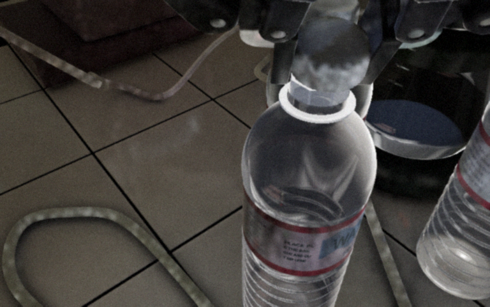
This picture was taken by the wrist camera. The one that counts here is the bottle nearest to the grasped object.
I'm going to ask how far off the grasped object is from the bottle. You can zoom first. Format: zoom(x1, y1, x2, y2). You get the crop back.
zoom(260, 10, 400, 150)
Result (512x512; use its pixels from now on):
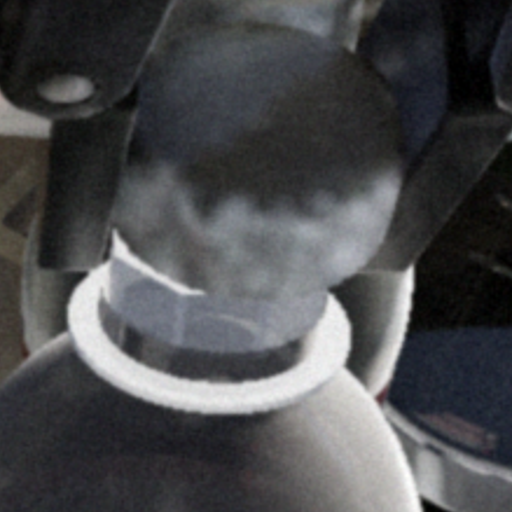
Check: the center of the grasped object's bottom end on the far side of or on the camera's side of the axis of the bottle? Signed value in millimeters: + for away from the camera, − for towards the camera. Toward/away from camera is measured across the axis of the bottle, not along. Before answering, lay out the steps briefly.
Lower end at [243, 196], bottle at [220, 236]
Gap along the axis ≈ 6.3 mm
Pushed straight on, it lands at [235, 248]
Its miss has a component of 9.4 px towards the camera
Scale that way ≈ 4.86 px/mm
Offset = 9.4 / 4.86 = 1.9 mm
So: -1.9
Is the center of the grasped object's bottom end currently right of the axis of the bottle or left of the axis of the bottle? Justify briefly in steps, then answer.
Lower end at [243, 196], bottle at [220, 236]
Gap along the axis ≈ 6.3 mm
Pushed straight on, it lands at [235, 248]
Its miss has a component of 16.3 px right
Scale that way ≈ 9.38 px/mm
Offset = 16.3 / 9.38 = 1.7 mm
So: Right
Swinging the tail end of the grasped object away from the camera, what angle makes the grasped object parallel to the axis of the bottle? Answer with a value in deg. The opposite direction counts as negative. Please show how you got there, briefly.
If it were straight, the grasped object would be seen about 61° from end-on
It's seen about 47° from end-on
Its tail end leans 61 - 47 = 14° towards the camera, so its lower end points away from the camera
So: +14
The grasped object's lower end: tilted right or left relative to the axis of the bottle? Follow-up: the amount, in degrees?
Left, 3°
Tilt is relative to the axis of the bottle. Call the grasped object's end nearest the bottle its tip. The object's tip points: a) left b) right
a
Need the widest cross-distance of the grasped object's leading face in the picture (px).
290 px
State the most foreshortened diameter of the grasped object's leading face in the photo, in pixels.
202 px
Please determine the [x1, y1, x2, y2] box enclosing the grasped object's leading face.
[100, 99, 388, 304]
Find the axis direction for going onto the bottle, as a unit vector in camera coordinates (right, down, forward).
[0.00, 0.74, 0.68]
